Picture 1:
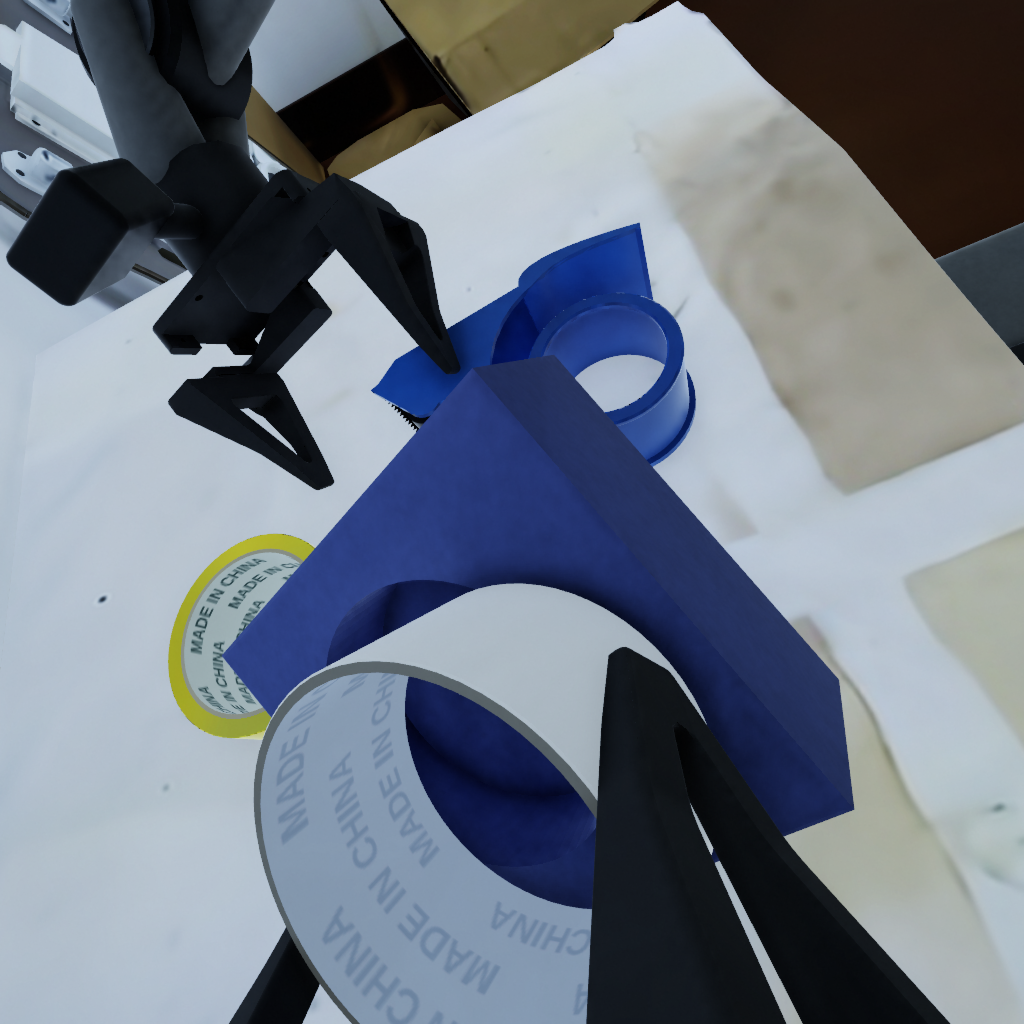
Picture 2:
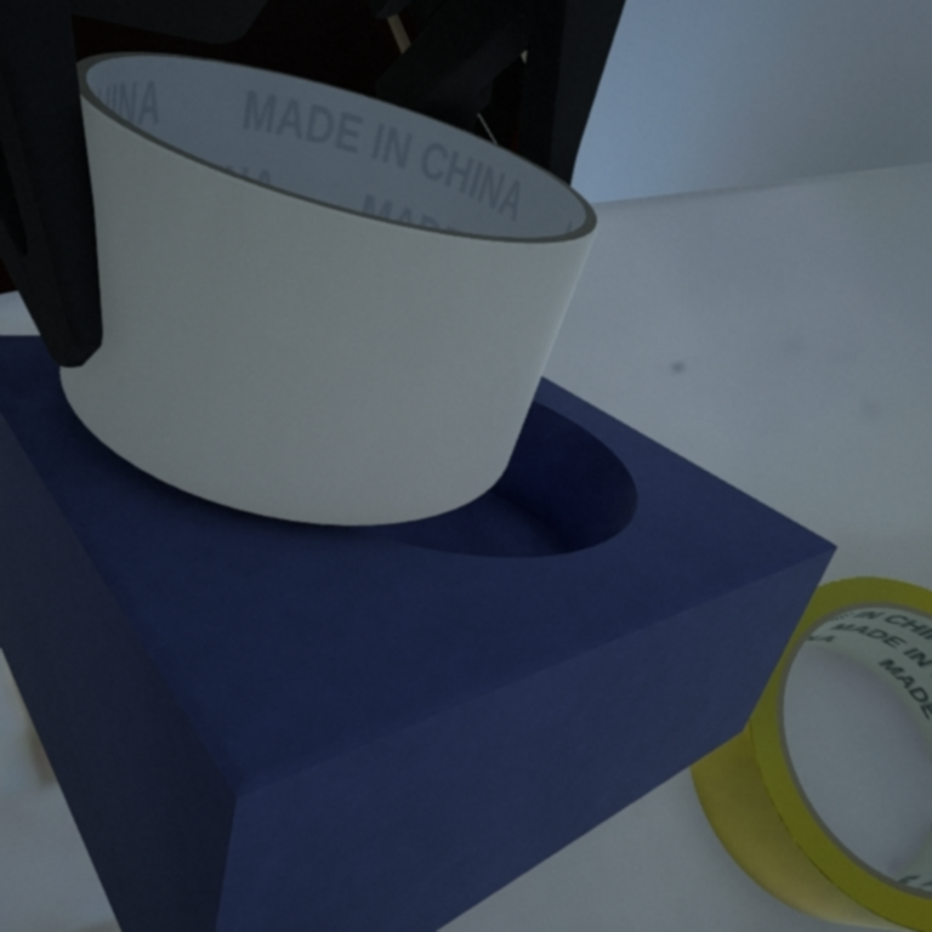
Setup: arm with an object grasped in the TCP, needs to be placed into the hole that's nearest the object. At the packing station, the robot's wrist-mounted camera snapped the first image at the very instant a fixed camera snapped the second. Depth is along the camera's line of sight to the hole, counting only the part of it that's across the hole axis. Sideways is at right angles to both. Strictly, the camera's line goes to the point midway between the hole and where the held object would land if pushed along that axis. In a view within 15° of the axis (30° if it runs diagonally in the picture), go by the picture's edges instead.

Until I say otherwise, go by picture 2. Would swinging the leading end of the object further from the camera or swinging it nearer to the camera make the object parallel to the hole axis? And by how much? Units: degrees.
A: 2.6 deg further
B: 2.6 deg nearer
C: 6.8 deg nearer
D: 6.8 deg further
C

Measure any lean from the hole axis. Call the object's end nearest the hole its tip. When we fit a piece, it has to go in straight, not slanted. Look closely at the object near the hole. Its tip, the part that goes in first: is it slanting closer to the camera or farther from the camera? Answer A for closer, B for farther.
B

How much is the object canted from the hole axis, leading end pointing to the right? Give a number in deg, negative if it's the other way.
-2.9

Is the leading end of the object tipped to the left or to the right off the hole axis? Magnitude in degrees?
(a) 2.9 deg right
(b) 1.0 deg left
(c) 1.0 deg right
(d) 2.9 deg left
d

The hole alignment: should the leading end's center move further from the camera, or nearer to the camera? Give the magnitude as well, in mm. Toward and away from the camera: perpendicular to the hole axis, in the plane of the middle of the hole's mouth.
further, 2.3 mm

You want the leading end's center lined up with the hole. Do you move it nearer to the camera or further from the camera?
further
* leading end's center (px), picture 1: (538, 753)
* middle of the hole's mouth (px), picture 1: (455, 730)
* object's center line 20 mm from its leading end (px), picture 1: (496, 804)
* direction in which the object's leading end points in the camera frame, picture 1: [0.46, -0.16, 0.87]
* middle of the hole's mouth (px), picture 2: (432, 437)
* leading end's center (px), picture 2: (304, 386)
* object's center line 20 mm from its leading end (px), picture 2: (324, 287)
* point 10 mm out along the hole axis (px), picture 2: (444, 390)
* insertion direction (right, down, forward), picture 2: [-0.23, 0.88, 0.42]
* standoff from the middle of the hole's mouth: 5.7 mm
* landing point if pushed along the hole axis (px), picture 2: (299, 414)
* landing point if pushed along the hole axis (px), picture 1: (547, 738)

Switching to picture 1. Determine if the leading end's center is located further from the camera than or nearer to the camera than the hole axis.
nearer

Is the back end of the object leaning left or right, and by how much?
Left, 6.3°

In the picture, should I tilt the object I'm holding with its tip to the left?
Yes
